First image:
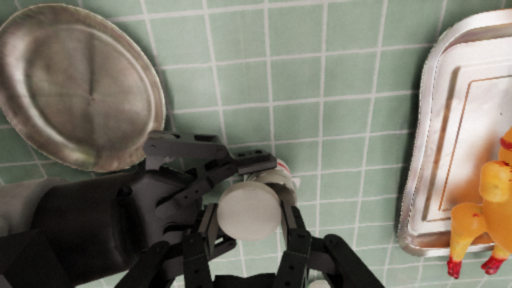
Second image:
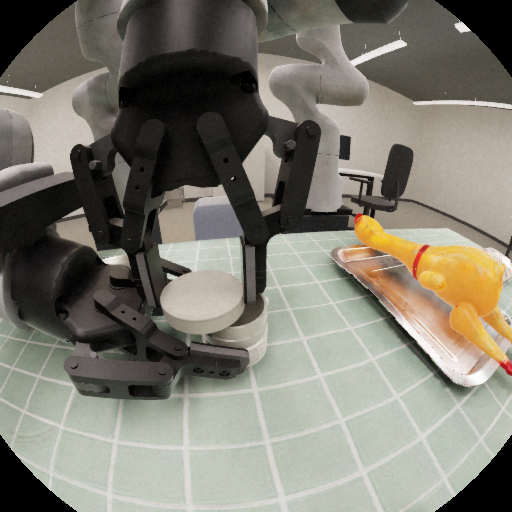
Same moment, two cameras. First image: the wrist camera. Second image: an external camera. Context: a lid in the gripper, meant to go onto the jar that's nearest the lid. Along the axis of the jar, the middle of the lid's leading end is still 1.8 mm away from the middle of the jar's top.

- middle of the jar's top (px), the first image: (270, 203)
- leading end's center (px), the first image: (249, 207)
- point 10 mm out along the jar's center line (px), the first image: (272, 211)
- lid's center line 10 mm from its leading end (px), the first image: (249, 215)
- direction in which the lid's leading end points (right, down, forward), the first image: [-0.01, -0.36, 0.93]
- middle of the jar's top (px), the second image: (232, 303)
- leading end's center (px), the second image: (203, 305)
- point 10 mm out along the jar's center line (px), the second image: (231, 291)
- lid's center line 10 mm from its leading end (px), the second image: (201, 292)
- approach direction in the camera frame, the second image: [-0.01, 0.89, 0.45]
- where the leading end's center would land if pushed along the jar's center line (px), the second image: (204, 307)
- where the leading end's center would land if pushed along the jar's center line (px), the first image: (249, 206)
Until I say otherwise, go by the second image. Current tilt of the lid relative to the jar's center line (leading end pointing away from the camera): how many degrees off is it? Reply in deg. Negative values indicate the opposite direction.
-1
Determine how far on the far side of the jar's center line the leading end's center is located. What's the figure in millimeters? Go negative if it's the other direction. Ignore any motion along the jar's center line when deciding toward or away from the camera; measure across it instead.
-0.5
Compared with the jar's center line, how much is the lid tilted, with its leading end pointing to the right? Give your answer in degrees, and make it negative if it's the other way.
1
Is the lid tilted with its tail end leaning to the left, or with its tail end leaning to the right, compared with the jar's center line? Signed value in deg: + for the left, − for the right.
1
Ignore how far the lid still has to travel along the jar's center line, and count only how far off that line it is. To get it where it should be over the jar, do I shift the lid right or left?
right
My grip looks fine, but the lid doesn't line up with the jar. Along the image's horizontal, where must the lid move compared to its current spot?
To the right of it.
